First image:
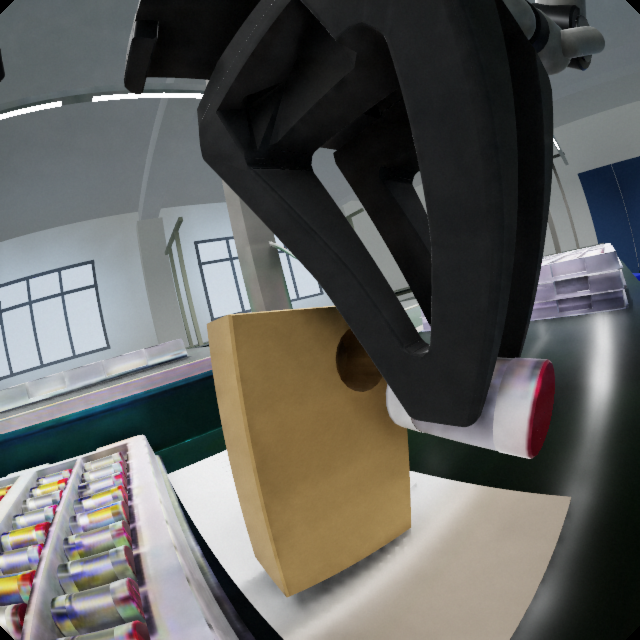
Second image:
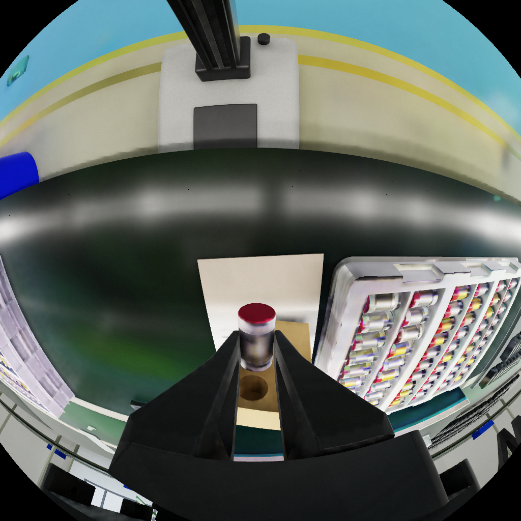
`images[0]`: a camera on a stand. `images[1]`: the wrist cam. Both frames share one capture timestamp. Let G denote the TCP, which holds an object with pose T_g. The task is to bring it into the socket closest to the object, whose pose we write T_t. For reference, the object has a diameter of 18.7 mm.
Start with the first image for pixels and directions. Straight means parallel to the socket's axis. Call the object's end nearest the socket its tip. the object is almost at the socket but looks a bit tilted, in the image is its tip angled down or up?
its tip is angled up.

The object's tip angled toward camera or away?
toward

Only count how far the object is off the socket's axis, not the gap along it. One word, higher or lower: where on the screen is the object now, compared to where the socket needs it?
lower

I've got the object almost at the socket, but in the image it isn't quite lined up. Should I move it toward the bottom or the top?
top

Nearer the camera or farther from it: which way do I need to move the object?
Nearer the camera.

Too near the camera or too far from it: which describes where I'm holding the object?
Too far from it.
